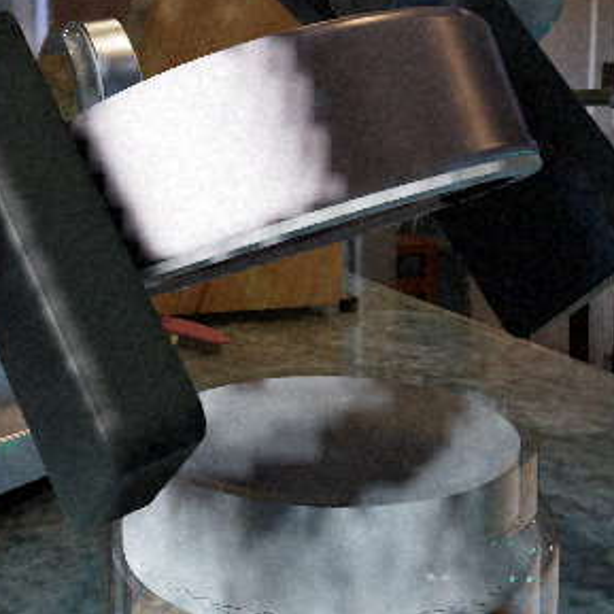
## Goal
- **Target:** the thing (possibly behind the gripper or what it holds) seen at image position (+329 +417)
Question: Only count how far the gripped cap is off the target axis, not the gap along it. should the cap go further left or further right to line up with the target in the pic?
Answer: further right
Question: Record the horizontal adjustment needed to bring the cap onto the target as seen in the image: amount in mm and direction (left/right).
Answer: 1.9 mm right
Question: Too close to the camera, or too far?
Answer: Too close.
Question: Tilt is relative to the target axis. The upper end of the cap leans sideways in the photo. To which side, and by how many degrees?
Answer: Left, 17.1°
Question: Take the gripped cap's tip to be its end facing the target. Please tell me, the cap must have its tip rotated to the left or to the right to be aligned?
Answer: To the left.
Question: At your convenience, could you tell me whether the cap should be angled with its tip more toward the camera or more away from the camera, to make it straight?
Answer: Away
